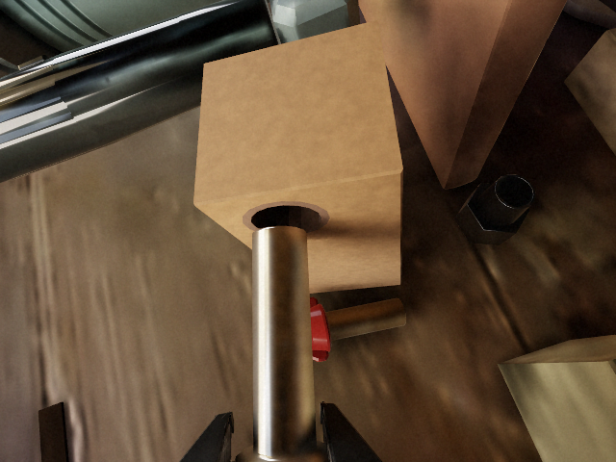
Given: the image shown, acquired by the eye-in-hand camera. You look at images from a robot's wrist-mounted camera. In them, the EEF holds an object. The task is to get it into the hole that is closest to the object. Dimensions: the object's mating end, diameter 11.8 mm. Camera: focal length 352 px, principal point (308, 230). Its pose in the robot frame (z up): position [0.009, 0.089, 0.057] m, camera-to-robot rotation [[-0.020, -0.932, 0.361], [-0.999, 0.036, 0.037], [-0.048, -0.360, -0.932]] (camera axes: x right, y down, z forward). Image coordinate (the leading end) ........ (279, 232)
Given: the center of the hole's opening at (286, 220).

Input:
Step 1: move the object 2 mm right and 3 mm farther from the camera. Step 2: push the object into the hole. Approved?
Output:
Not yet. That move goes the wrong way. Tilt the object's tail end 6 deg closer to the camera, pivoting on its leading end. Shift the object 2 mm right and 3 mm closer to the camera. Then push it straight in.
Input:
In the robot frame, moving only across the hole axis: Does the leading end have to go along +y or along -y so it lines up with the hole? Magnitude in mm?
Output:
2 mm -y
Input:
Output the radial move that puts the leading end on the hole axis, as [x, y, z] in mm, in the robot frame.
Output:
[0.1, -1.8, 2.4]
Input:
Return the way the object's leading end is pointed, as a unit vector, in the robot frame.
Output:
[0.99, 0.02, 0.11]
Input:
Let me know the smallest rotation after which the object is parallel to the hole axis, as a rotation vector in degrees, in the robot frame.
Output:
[0, 6, 1]
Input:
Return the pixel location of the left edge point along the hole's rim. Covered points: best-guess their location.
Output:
(250, 221)
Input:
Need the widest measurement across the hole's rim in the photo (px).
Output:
69
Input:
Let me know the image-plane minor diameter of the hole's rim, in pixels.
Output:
27
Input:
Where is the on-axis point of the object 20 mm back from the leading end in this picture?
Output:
(281, 327)
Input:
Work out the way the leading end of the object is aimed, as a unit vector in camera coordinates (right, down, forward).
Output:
[-0.04, -0.97, 0.26]
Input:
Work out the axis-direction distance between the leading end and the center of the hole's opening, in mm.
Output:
2
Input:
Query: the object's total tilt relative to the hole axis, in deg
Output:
6
